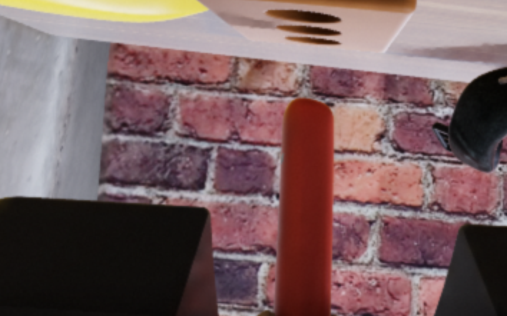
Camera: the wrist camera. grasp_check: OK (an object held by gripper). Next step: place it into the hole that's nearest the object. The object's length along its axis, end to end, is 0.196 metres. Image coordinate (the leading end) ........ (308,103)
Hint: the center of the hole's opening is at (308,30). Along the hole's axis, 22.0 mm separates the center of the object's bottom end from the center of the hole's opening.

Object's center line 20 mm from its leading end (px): (301,168)
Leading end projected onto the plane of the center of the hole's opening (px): (315,30)
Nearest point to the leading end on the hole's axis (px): (301,103)
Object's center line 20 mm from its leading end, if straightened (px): (302,174)

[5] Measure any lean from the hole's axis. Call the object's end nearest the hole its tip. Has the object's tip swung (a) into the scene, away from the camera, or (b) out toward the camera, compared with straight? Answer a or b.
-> a

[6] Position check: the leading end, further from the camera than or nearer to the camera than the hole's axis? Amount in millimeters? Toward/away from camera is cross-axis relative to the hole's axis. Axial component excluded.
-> Hard to tell from this view: probably between 3 mm nearer and 11 mm further. I'd look again from closer, or from another side.

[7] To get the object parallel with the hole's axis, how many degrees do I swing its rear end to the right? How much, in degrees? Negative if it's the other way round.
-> 1
